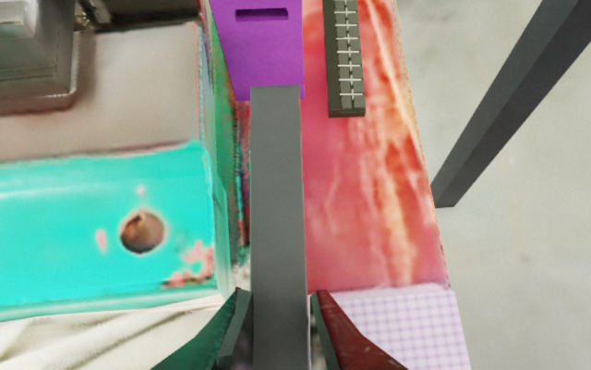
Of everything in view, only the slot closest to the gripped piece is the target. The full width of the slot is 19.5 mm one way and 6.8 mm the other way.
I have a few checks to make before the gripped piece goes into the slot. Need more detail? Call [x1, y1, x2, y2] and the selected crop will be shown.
[120, 0, 480, 360]
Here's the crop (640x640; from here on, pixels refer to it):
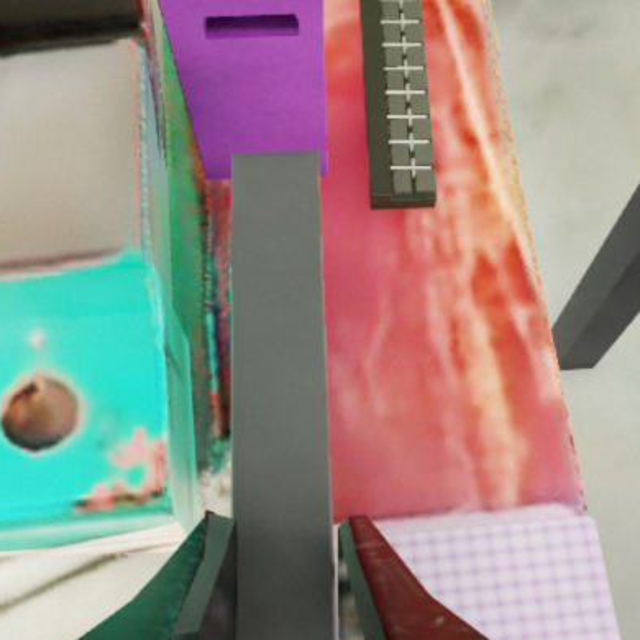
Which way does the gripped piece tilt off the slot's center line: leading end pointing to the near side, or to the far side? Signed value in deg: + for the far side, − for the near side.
1
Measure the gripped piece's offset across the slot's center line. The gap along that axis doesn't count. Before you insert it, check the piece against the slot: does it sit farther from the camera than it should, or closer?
Farther
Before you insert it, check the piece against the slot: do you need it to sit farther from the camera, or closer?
Closer
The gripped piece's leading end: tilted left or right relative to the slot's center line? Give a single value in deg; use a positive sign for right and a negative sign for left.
0
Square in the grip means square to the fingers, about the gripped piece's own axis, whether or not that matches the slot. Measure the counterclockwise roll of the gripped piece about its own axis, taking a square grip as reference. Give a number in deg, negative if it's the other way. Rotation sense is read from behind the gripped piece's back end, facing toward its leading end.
2
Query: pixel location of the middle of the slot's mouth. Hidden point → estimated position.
(251, 26)
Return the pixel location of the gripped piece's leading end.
(275, 153)
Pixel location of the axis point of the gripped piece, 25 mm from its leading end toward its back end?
(277, 271)
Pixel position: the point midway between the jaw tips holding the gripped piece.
(282, 509)
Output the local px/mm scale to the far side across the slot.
3.2
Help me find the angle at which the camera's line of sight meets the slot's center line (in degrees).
51
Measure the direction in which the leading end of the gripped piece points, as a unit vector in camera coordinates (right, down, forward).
[-0.03, -0.93, 0.36]
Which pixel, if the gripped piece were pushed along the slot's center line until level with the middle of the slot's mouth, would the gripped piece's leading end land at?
(274, 31)
